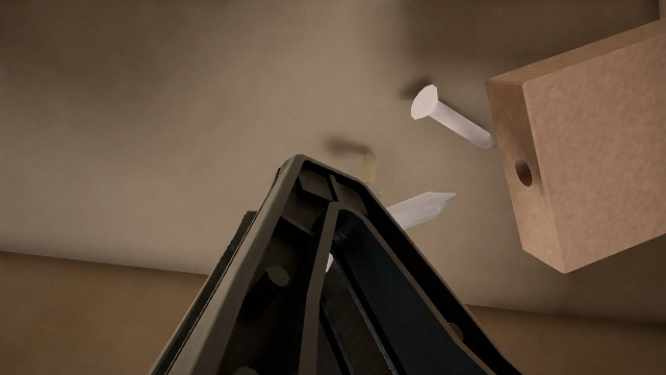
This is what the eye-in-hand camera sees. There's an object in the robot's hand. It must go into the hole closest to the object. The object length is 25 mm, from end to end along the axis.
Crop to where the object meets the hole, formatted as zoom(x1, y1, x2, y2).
zoom(360, 90, 570, 300)
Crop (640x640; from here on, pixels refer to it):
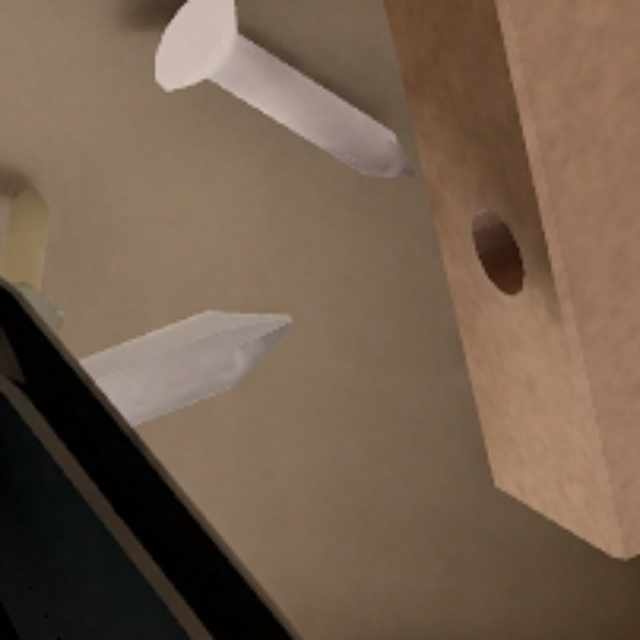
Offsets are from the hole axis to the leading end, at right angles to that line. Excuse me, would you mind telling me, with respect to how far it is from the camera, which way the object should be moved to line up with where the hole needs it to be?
Nearer the camera
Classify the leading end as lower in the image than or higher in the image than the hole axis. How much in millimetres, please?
Higher, 0.4 mm
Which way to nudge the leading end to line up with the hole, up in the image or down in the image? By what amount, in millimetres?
Down, 0.4 mm
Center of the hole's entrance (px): (497, 252)
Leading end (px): (290, 321)
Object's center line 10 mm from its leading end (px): (123, 386)
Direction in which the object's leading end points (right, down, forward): [0.93, -0.35, 0.11]
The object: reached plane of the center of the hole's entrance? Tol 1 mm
No
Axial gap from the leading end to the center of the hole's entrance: 11.7 mm
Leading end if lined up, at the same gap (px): (303, 324)
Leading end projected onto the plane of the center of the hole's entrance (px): (481, 250)
